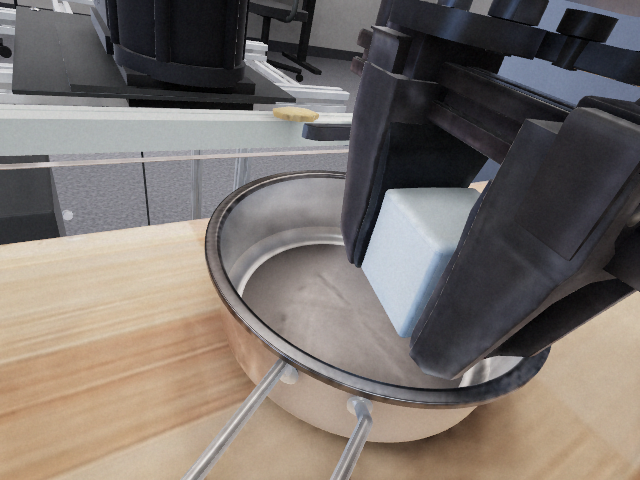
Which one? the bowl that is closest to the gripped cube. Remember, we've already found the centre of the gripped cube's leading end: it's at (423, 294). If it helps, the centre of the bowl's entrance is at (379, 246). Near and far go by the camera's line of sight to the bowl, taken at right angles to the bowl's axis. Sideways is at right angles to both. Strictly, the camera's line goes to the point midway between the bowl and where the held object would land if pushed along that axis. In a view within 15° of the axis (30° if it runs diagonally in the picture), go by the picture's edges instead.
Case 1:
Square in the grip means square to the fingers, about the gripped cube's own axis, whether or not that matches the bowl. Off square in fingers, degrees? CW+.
+5°
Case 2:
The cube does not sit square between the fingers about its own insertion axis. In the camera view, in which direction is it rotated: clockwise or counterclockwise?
Clockwise
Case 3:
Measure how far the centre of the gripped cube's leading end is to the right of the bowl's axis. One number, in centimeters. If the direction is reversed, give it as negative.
1.50
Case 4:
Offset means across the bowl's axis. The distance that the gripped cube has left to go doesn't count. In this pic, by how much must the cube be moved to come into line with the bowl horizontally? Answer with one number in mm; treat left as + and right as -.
+15.0 mm
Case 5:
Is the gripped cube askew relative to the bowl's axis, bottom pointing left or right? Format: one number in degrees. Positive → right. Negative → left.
2
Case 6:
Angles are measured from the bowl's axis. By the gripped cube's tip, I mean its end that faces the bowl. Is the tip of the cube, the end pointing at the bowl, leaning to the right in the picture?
Yes
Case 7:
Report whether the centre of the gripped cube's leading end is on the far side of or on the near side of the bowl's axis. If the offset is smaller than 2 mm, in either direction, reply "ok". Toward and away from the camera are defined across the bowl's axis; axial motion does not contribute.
Near side
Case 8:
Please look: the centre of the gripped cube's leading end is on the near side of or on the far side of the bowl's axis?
Near side
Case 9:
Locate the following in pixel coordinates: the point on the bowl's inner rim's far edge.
(410, 191)
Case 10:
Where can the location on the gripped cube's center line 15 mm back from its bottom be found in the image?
(445, 245)
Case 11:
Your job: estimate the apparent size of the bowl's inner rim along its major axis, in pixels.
332
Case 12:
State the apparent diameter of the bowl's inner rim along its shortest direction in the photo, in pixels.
188
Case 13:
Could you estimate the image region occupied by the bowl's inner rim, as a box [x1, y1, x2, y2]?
[220, 174, 538, 385]
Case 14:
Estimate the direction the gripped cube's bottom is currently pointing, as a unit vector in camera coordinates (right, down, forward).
[-0.17, 0.80, 0.57]
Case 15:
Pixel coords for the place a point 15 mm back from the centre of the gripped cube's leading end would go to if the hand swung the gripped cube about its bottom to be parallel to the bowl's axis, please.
(448, 245)
